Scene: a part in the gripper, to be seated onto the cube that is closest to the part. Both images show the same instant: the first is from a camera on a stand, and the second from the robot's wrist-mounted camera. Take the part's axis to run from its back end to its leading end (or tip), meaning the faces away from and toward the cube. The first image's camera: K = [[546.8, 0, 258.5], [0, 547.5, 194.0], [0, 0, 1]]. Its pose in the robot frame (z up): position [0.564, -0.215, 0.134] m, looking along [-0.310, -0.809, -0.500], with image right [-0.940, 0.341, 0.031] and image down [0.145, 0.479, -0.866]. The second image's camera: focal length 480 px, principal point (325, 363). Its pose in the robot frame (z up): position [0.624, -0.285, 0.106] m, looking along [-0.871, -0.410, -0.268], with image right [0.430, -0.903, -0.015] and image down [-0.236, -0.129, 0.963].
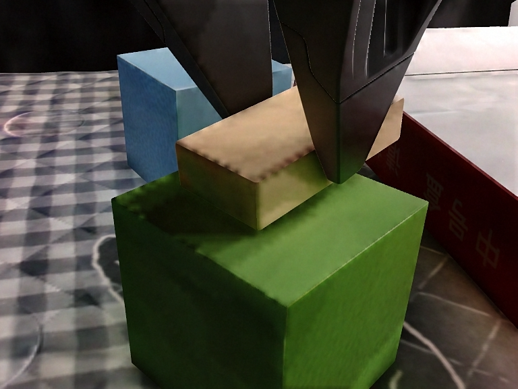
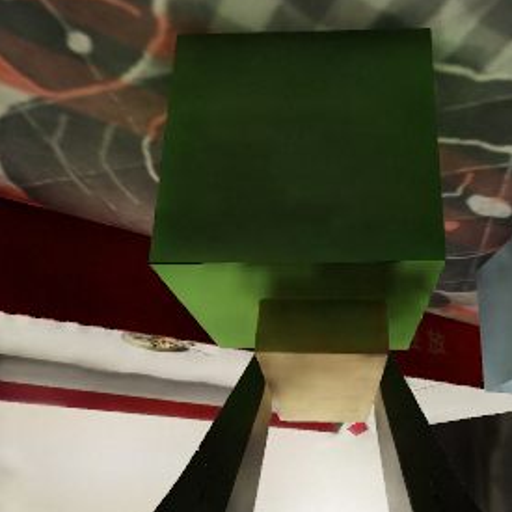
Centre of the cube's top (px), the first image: (272, 198)
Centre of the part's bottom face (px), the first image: (296, 162)
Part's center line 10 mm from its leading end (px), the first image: (296, 130)
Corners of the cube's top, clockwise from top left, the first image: (108, 197), (263, 133), (430, 200), (287, 309)
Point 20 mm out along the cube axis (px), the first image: (275, 128)
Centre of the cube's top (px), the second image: (306, 316)
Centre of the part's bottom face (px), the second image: (323, 349)
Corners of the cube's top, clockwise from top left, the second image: (145, 262), (448, 261), (408, 350), (219, 349)
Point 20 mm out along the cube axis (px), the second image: (304, 391)
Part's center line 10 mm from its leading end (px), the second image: (323, 382)
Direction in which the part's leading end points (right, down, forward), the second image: [0.02, -0.93, 0.36]
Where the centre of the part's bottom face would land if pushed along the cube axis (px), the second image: (324, 334)
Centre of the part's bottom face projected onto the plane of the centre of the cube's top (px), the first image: (295, 175)
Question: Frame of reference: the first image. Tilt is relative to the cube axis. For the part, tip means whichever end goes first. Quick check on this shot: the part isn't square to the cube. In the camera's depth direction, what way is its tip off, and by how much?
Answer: Away from the camera, 4°
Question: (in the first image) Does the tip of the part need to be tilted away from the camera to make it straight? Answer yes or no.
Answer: no
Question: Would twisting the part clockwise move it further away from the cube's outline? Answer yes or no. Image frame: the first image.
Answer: Yes
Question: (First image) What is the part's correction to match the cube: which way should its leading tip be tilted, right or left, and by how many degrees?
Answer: Left, 3 degrees
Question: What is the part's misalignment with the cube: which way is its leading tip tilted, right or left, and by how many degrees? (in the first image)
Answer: Right, 3 degrees
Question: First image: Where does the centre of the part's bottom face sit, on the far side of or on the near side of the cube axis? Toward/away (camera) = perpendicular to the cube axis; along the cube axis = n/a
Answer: Far side
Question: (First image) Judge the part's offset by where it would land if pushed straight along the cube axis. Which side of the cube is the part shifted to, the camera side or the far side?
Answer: The far side, 13.9 mm.
